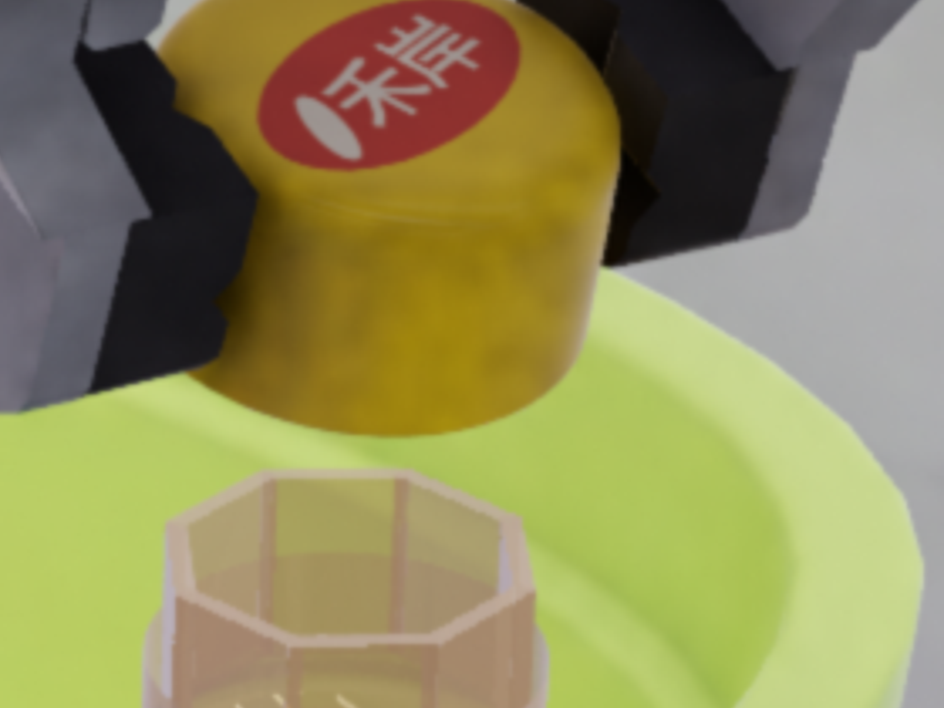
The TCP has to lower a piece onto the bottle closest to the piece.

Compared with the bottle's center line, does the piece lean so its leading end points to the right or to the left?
Left
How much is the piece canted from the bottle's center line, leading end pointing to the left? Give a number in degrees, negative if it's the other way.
+6.3
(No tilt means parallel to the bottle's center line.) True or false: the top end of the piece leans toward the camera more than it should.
True
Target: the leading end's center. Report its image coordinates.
[352, 293]
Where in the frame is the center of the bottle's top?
[347, 555]
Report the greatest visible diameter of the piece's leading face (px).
476 px
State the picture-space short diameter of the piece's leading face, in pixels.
282 px
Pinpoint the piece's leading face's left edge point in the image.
[116, 263]
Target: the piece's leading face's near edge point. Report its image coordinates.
[343, 437]
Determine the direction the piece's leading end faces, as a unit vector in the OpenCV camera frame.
[-0.13, 0.77, 0.62]
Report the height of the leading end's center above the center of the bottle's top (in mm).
19.7 mm
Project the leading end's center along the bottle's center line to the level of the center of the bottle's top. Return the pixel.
[343, 556]
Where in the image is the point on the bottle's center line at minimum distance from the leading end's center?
[356, 292]
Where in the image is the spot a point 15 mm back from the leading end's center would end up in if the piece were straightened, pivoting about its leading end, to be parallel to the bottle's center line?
[360, 87]
